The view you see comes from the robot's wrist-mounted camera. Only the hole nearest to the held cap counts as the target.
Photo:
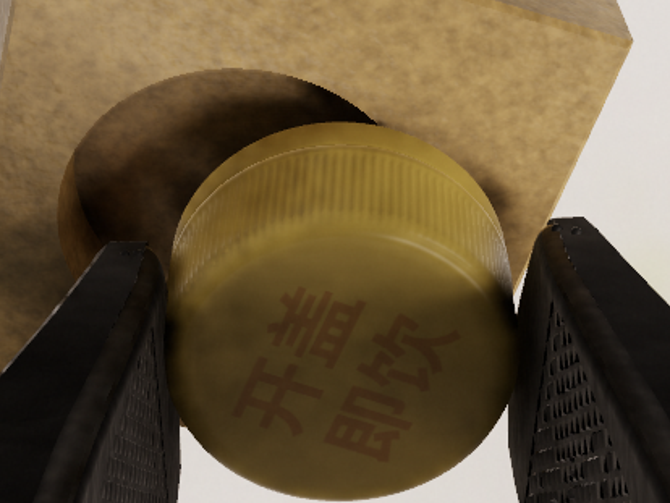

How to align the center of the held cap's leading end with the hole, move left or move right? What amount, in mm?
Left, 9.4 mm
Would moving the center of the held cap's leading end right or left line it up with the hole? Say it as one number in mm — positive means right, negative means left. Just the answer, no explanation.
-9.4
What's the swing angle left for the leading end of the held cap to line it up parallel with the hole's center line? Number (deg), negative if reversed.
-0.7
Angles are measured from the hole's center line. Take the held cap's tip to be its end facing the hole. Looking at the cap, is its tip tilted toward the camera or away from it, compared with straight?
away
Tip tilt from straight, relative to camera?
2.1° away from the camera.
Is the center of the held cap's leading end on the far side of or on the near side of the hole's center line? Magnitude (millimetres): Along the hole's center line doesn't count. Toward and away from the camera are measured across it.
Far side, 1.0 mm
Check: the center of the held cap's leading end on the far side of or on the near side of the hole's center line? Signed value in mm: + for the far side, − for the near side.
1.0
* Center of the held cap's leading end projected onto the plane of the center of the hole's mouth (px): [339, 246]
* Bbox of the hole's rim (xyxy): [57, 68, 422, 373]
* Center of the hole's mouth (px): [241, 233]
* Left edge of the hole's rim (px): [57, 223]
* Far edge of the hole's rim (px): [238, 373]
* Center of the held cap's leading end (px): [339, 269]
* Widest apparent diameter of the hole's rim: 367 px
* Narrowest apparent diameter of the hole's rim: 303 px
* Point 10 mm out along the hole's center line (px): [235, 294]
